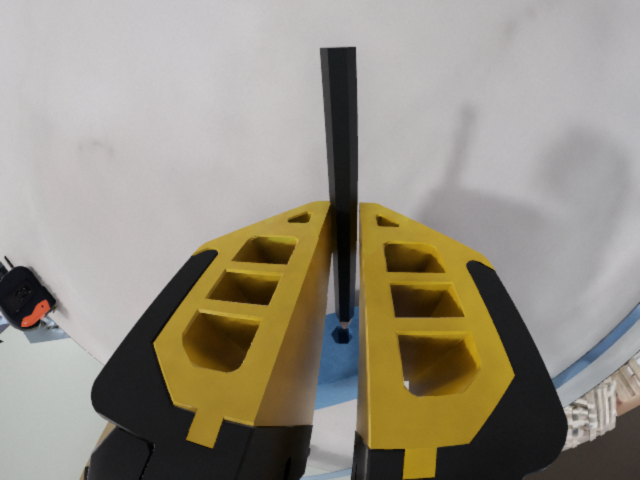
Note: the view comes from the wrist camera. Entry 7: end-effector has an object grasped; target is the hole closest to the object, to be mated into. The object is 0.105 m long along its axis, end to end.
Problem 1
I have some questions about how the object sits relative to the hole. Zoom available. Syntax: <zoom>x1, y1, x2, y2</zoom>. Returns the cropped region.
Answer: <zoom>290, 260, 390, 360</zoom>
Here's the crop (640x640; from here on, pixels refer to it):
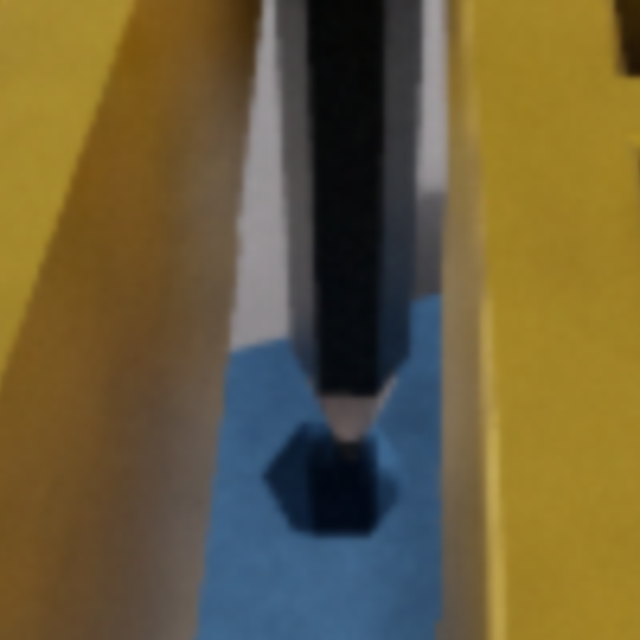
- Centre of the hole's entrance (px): (336, 477)
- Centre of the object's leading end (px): (349, 456)
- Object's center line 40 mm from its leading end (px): (349, 59)
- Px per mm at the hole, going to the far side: 12.9
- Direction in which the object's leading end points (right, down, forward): [0.07, 0.75, 0.66]
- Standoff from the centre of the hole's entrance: 2.4 mm
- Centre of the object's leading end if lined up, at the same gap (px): (335, 462)
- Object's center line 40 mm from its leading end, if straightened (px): (337, 97)
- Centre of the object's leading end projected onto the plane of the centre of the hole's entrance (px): (350, 471)
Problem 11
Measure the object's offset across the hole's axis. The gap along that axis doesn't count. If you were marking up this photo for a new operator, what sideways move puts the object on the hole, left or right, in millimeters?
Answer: Left, 1.0 mm
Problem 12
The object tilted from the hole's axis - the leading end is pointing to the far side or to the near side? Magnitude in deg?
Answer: Near side, 4°
